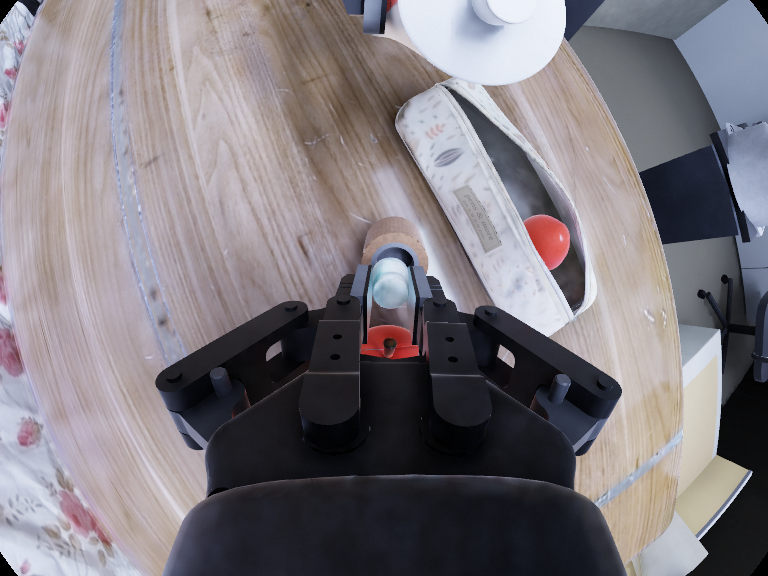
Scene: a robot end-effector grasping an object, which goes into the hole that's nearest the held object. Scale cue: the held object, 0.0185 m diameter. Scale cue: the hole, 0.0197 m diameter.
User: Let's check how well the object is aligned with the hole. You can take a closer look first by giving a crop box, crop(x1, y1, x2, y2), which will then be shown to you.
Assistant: crop(340, 220, 440, 320)
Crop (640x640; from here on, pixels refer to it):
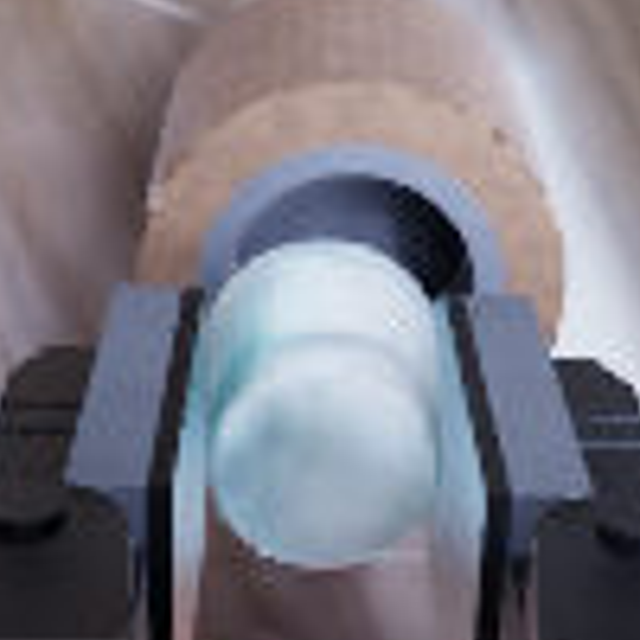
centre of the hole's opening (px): [351, 290]
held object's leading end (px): [322, 350]
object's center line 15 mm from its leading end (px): [323, 439]
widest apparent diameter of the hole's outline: 249 px
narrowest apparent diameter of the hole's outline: 227 px
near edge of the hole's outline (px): [349, 173]
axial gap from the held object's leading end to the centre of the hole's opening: 0.0045 m
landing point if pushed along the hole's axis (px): [322, 326]
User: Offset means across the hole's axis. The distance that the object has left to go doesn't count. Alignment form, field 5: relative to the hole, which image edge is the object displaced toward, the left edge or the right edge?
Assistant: Left edge
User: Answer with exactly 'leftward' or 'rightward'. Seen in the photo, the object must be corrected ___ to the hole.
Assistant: rightward
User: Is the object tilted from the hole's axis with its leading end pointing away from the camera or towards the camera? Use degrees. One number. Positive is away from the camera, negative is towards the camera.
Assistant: 0
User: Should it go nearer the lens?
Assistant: Yes
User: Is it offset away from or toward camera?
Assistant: Away
